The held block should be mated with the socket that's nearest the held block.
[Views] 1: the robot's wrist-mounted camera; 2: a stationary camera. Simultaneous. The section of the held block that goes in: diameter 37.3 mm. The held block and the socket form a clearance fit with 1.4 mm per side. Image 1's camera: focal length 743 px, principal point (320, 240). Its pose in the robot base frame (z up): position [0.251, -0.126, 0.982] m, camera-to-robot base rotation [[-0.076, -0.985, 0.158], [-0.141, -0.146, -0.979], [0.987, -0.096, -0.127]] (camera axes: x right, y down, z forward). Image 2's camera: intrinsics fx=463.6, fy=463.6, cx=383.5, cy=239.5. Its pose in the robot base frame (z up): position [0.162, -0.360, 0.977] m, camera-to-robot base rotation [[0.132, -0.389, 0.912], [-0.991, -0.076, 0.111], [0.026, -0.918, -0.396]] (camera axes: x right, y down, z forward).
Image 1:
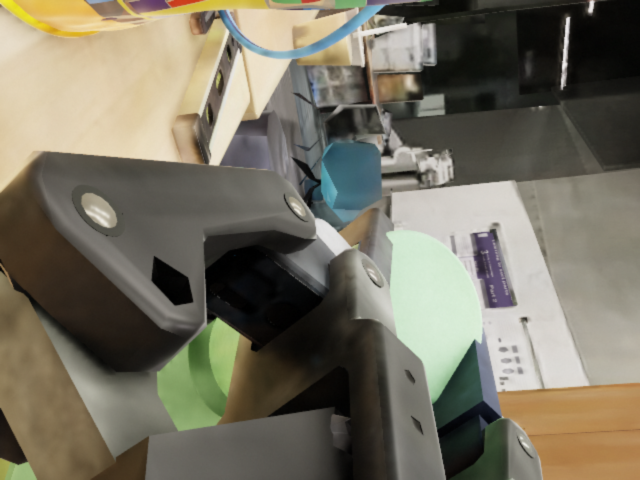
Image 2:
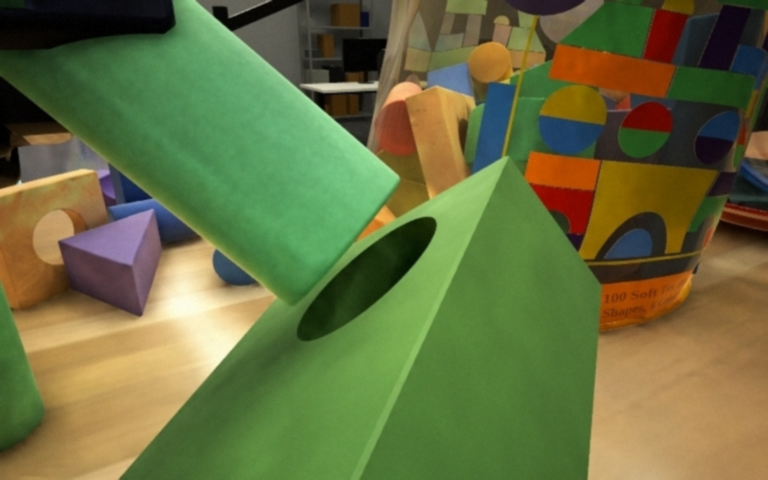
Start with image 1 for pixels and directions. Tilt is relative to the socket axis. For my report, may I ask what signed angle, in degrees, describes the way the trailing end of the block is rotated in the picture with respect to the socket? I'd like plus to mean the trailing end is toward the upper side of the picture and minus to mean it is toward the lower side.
+3°
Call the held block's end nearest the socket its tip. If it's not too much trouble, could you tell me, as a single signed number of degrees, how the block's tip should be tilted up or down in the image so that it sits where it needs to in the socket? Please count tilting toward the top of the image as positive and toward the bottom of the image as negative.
+3°
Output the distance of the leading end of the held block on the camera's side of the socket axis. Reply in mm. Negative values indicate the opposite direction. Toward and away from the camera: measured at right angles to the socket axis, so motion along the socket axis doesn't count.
-2
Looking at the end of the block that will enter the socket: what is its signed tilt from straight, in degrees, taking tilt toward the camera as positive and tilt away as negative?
-11°
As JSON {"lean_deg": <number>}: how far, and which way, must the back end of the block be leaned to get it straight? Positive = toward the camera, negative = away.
{"lean_deg": -11}
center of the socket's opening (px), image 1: (246, 354)
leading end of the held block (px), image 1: (267, 350)
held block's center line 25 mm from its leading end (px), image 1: (308, 341)
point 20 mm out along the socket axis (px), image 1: (288, 350)
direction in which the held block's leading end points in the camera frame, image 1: [-0.50, 0.22, 0.84]
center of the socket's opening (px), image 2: (364, 274)
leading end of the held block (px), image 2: (347, 242)
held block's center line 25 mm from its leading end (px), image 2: (259, 167)
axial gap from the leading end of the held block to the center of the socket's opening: 8 mm
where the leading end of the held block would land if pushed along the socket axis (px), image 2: (370, 269)
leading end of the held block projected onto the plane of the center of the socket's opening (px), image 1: (250, 352)
